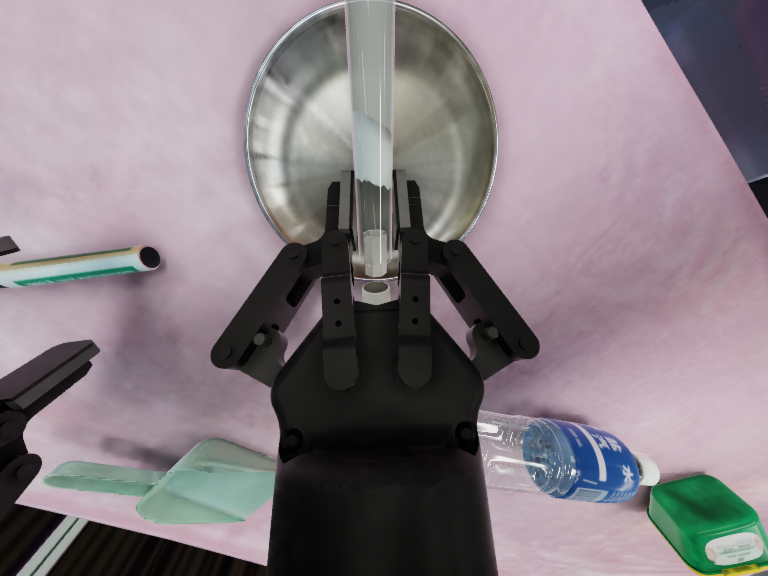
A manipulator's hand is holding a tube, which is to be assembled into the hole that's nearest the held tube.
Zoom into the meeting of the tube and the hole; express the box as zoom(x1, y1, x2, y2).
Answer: zoom(310, 180, 450, 320)
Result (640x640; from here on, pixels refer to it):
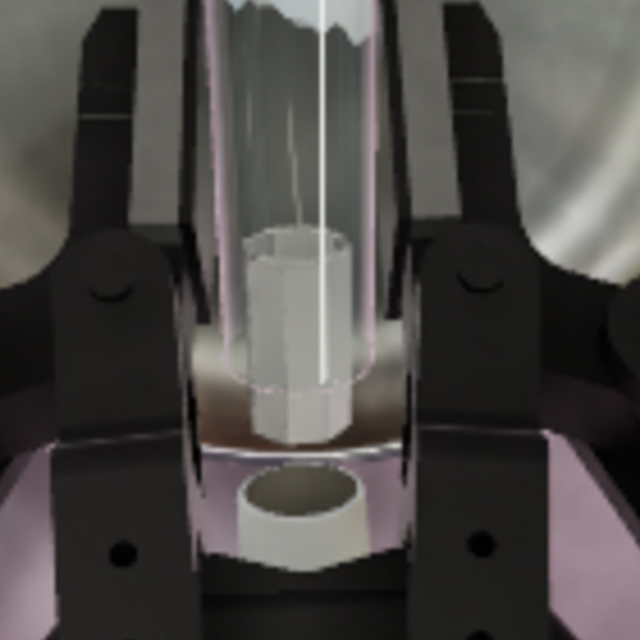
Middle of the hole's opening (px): [301, 489]
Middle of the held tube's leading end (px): [300, 419]
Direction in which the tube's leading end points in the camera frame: [0.00, 0.84, 0.54]
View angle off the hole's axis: 62.8°
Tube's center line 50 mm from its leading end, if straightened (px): [280, 48]
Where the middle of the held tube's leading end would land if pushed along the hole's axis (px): [302, 467]
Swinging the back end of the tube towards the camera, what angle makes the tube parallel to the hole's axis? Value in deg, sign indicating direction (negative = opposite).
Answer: -5.3
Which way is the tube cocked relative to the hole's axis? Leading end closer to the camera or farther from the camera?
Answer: Farther
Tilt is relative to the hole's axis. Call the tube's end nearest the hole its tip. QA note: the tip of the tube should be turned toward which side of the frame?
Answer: Right
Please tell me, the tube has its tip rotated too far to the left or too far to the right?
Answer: Too far to the left.
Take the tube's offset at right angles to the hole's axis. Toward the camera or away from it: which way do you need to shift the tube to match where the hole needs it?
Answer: Toward
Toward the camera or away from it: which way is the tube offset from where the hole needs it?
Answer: Away
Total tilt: 5.5°
